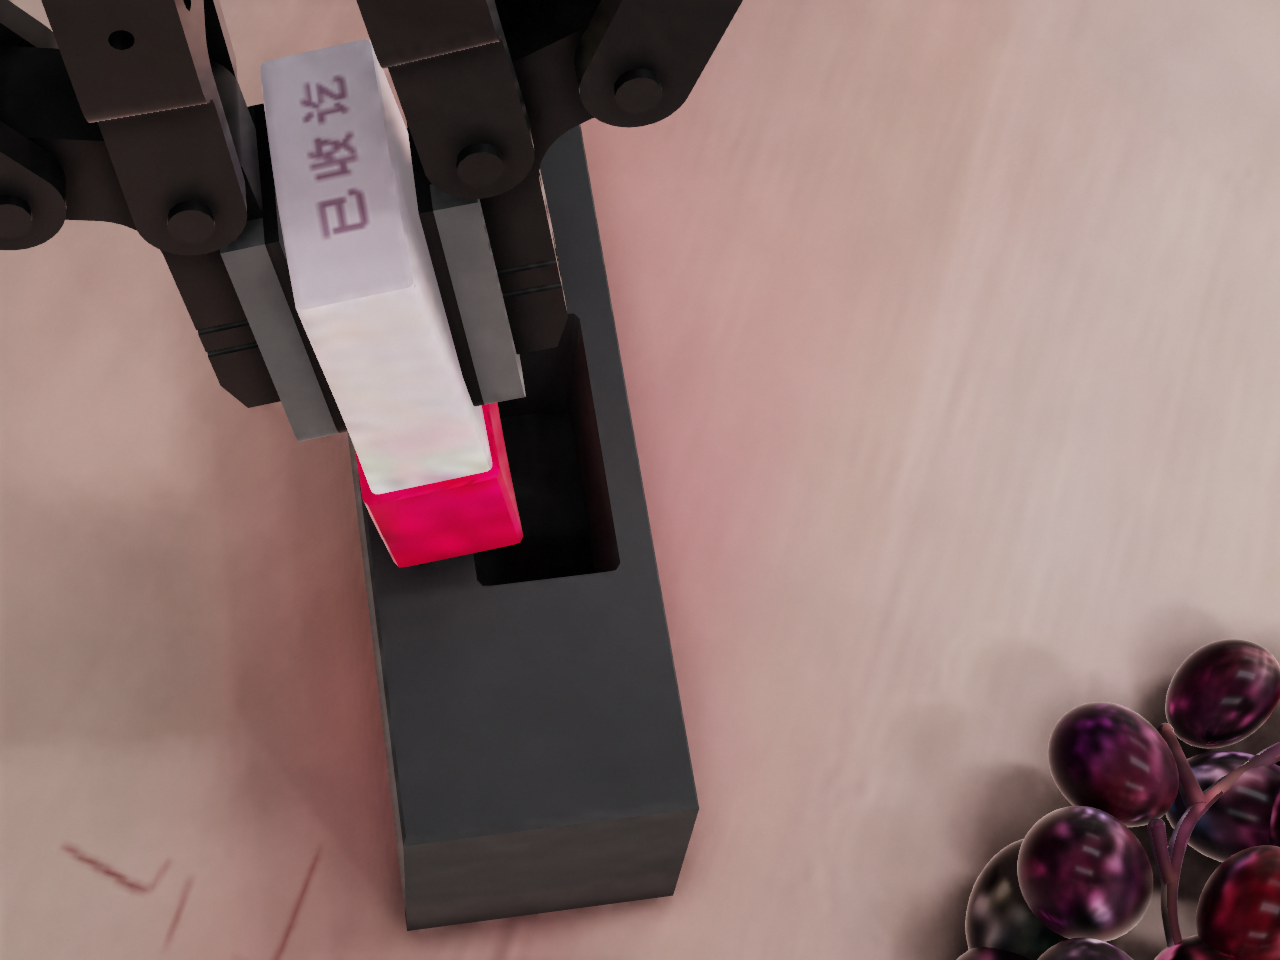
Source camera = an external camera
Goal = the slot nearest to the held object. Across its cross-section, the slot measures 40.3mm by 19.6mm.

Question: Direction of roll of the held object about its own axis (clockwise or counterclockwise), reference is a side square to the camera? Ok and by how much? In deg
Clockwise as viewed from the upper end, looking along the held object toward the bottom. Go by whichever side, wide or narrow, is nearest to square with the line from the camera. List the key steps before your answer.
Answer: Across its bottom, its midline runs from x=374, y=443 to x=502, y=416
Square to the camera, that would run from x=377, y=453 to x=499, y=406
So it's rolled about 11° clockwise
Final answer: clockwise, 11°

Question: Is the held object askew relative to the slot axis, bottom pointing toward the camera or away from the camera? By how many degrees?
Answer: away, 1°

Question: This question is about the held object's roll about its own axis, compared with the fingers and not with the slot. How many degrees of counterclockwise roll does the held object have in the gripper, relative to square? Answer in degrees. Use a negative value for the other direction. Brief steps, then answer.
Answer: Across its bottom, its midline runs from x=374, y=443 to x=502, y=416
Square in the fingers, that would run from x=374, y=442 to x=502, y=417
So it's rolled about 1° counterclockwise
Final answer: 1

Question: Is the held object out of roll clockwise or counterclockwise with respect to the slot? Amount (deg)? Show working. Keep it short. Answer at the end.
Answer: Across its bottom, its midline runs from x=374, y=443 to x=502, y=416
Matched to the slot, that would run from x=374, y=442 to x=502, y=418
So it's rolled about 1° counterclockwise
Final answer: counterclockwise, 1°

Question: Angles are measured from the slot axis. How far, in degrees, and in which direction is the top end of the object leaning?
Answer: 10° to the left

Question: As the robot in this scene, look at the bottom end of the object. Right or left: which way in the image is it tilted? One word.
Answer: right

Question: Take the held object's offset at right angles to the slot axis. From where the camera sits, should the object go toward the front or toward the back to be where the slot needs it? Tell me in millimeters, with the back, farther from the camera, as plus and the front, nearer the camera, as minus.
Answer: +2.5 mm

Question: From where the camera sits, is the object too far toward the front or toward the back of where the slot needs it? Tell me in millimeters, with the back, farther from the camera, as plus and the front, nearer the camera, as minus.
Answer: -2.5 mm

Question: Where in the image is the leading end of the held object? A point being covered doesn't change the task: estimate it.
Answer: x=438, y=430

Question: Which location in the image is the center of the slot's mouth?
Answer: x=529, y=445

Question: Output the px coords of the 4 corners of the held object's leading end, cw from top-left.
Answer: x=356, y=322, x=480, y=295, x=524, y=543, x=394, y=571

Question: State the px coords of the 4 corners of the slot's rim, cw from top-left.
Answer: x=441, y=326, x=578, y=312, x=621, y=570, x=477, y=587

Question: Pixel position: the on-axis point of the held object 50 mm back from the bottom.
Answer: x=363, y=241

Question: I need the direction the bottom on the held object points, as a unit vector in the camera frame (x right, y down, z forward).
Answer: [0.10, 0.42, 0.90]

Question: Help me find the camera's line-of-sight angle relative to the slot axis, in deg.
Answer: 26°

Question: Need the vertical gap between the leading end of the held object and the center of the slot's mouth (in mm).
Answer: 8.8 mm

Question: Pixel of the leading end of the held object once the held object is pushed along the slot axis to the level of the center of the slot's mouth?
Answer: x=438, y=459

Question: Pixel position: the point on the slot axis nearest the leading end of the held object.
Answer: x=531, y=416
